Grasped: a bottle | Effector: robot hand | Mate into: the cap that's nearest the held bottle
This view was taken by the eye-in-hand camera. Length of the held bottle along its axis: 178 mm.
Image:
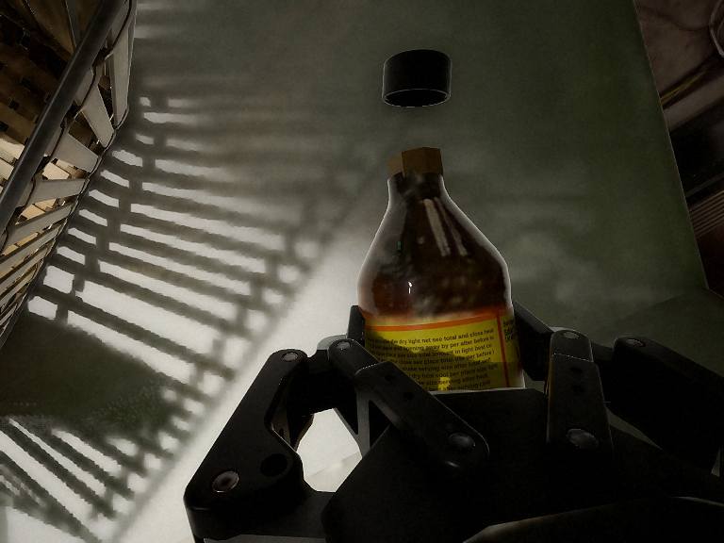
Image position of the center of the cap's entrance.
[415, 98]
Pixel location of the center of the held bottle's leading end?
[414, 157]
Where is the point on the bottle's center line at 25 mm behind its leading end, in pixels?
[421, 209]
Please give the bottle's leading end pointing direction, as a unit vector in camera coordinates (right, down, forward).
[-0.14, -0.99, 0.03]
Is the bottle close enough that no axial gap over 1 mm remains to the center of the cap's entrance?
No
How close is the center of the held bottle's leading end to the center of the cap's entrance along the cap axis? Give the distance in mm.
25.9 mm
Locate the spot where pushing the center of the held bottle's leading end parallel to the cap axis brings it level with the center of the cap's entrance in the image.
[417, 98]
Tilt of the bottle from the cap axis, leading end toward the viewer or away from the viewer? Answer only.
Away
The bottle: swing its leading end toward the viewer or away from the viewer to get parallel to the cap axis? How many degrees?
13 degrees toward
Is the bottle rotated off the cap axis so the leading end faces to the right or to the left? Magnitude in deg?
11 degrees left
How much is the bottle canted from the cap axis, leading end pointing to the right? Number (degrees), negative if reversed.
-11
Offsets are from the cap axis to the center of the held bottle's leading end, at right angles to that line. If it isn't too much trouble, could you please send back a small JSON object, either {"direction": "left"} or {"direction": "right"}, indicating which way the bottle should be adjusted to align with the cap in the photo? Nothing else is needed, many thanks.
{"direction": "left"}
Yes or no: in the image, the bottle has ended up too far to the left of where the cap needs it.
No
